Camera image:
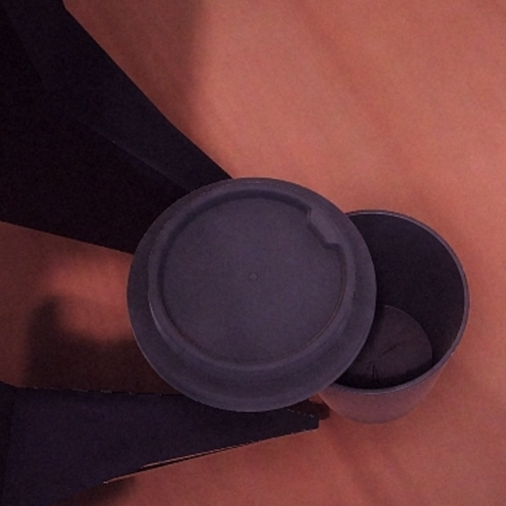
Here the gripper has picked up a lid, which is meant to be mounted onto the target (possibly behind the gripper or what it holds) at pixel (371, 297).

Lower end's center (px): (254, 292)
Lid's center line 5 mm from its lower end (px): (253, 279)
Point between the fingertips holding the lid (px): (297, 347)
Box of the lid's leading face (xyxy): [128, 184, 375, 411]
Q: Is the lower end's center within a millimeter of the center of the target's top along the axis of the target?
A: No
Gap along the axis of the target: 5.1 mm
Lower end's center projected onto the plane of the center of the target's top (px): (258, 303)
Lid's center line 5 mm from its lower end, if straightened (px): (250, 280)
